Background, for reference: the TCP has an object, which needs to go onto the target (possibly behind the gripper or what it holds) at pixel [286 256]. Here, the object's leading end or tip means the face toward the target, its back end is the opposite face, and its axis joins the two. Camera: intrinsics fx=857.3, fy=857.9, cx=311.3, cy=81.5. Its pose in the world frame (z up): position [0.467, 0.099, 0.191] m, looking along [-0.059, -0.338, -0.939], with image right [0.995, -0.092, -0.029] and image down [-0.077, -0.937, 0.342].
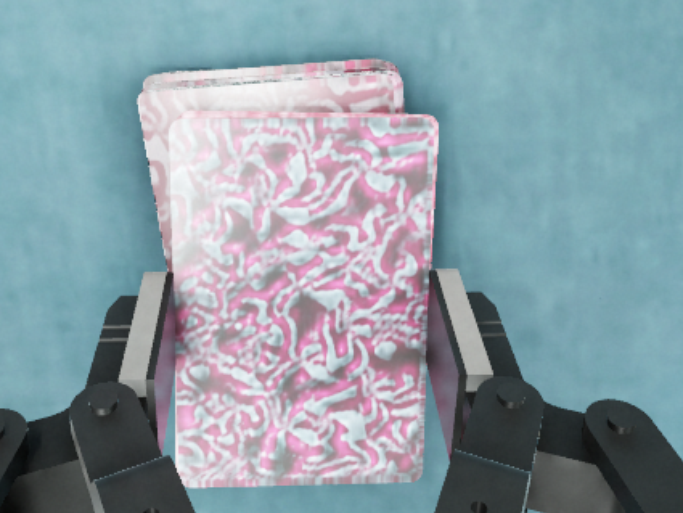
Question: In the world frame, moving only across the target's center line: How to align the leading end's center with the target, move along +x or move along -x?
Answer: -x
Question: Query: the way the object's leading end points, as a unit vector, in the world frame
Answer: [-0.09, -0.14, -0.99]
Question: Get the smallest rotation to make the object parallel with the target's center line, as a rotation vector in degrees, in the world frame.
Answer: [8, -5, 0]
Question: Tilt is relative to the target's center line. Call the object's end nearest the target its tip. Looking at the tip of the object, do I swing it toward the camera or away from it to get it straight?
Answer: Toward
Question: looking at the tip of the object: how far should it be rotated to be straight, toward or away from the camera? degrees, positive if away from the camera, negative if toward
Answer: -9°
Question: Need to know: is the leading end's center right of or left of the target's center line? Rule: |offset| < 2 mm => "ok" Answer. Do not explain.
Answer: Right
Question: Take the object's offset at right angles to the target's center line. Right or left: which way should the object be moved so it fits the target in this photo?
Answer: left
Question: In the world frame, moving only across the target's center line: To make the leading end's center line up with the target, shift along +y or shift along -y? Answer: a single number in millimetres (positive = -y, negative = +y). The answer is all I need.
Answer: -4.7
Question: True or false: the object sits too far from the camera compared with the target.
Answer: True
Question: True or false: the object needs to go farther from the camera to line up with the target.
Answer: False
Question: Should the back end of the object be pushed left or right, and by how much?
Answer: Left, 3°
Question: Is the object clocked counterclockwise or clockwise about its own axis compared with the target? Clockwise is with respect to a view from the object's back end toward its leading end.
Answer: Clockwise
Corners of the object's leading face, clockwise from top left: (173, 109), (438, 113), (418, 475), (175, 476)
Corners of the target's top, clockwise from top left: (135, 91), (397, 71), (418, 401), (191, 414)
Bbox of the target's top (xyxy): [135, 71, 418, 414]
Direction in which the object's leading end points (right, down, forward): [-0.04, -0.19, 0.98]
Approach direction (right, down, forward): [0.03, -0.34, 0.94]
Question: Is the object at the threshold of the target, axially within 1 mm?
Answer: No
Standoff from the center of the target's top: 12.1 mm
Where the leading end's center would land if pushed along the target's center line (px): (304, 272)
